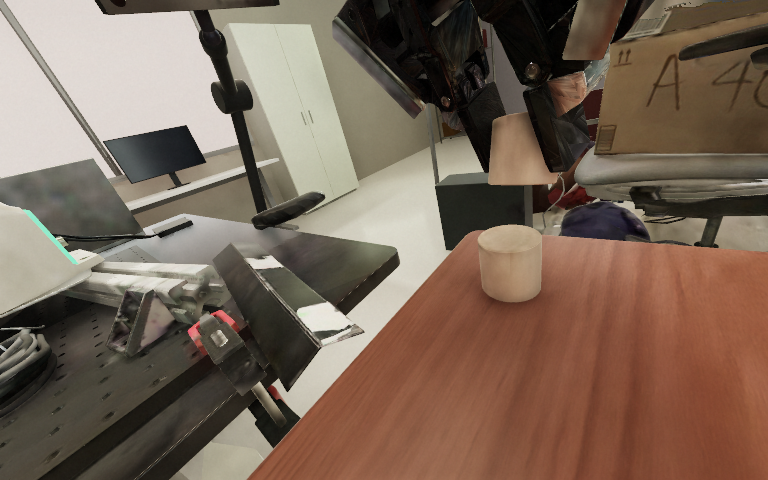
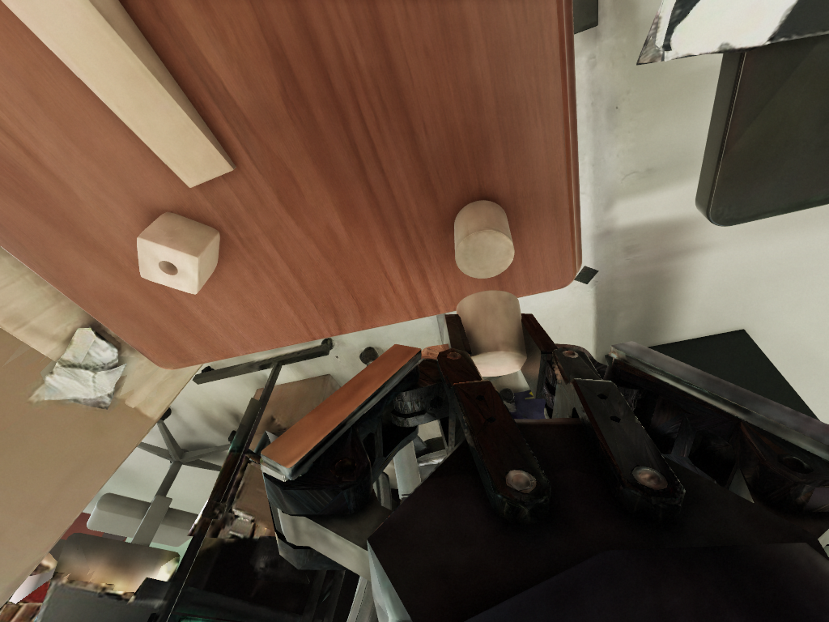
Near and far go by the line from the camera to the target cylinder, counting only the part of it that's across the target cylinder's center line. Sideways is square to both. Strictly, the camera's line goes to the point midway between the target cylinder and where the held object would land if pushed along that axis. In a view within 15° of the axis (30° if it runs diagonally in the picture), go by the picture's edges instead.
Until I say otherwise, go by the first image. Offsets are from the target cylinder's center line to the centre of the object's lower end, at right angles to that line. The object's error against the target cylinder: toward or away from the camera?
Away
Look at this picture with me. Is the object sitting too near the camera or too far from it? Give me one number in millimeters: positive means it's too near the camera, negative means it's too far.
-10.4 mm
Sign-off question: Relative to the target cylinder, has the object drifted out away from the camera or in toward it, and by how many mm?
Out away from the camera, 10.4 mm
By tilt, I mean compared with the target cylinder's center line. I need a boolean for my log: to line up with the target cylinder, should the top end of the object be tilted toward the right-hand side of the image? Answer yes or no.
no
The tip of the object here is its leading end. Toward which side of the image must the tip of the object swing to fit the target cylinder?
Right
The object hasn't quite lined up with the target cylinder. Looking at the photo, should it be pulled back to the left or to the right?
It should be pulled back to the left.
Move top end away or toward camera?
toward
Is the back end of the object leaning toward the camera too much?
No
